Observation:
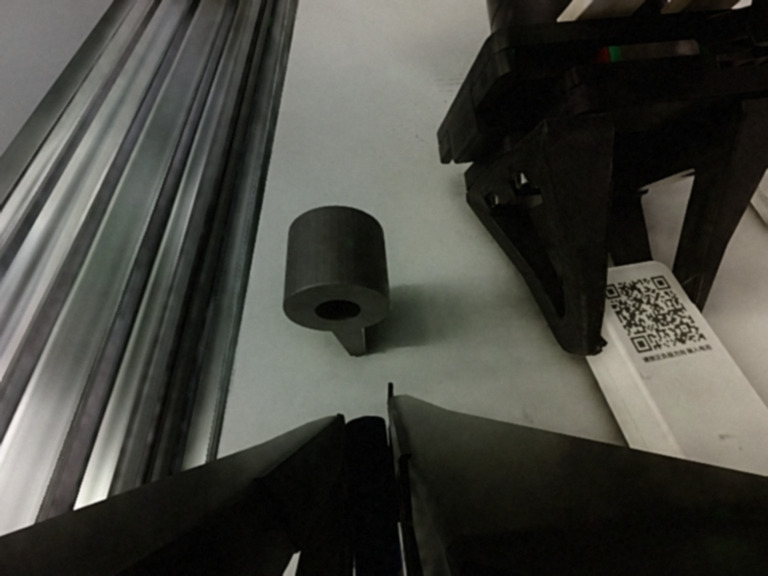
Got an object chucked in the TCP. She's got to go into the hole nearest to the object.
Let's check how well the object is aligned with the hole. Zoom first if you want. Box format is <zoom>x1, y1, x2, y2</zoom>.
<zoom>90, 126, 540, 576</zoom>
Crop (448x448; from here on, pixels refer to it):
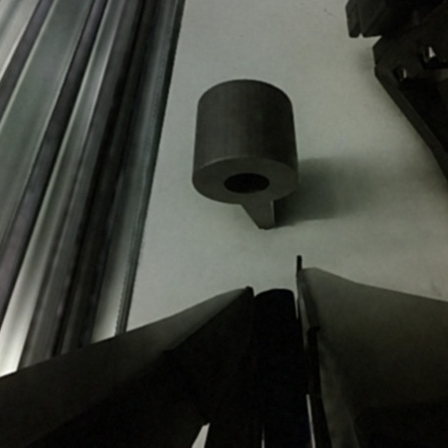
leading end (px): [273, 289]
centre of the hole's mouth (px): [246, 184]
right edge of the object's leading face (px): [292, 287]
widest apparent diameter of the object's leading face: 39 px
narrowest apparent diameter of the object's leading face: 11 px
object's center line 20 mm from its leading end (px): [282, 379]
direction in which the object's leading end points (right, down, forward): [-0.13, -0.80, 0.58]
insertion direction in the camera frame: [-0.08, -0.86, 0.50]
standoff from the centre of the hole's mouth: 29.0 mm
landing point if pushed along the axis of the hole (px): [268, 189]
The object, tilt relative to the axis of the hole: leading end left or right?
left
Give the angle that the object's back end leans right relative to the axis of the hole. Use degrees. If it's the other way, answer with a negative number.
2
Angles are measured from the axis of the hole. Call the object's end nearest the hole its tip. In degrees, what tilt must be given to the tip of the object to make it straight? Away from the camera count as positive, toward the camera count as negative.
-6°
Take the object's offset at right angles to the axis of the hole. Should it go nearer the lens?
Yes
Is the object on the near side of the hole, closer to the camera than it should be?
No
